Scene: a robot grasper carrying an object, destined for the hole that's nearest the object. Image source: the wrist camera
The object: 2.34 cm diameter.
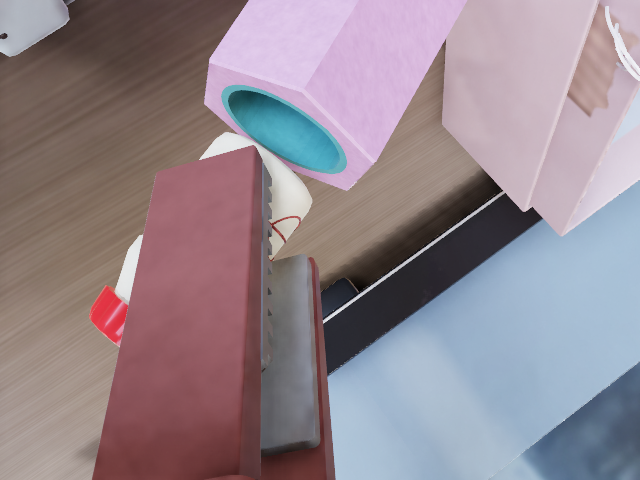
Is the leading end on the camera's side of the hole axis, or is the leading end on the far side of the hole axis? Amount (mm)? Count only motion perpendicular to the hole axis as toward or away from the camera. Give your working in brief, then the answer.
Leading end at (270, 164), hole at (283, 131)
Gap along the axis ≈ 4.9 mm
Pushed straight in, it lands at (283, 145)
Its miss has a component of 11.5 px away from the camera
Scale that way ≈ 1.81 px/mm
Offset = 11.5 / 1.81 = 6.4 mm
So: 6.4 mm to the far side
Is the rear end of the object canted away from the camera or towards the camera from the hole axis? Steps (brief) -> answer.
Leading end at (270, 164)
10 mm back along its center line: (240, 204)
If it were straight, that would be at (245, 206)
The difference has a component of 1.7 px away from the camera
At about 1.27 px/mm, that's 1.7 / 1.27 = 1.3 mm
Its rear end leans asin(1.3 / 10) = 7° that way, so its leading end points towards the camera
So: away
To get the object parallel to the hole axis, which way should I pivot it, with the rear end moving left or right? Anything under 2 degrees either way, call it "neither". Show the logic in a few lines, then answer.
Leading end at (270, 164)
10 mm back along its center line: (240, 204)
If it were straight, that would be at (245, 206)
The difference has a component of 5.7 px left
At about 5.13 px/mm, that's 5.7 / 5.13 = 1.1 mm
Its rear end leans asin(1.1 / 10) = 6° that way, so its leading end points right
So: right
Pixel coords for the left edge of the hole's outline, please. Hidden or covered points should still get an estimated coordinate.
(228, 97)
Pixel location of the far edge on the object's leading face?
(266, 173)
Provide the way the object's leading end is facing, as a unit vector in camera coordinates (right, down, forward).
[0.60, -0.79, 0.15]
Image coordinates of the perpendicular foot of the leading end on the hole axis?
(270, 152)
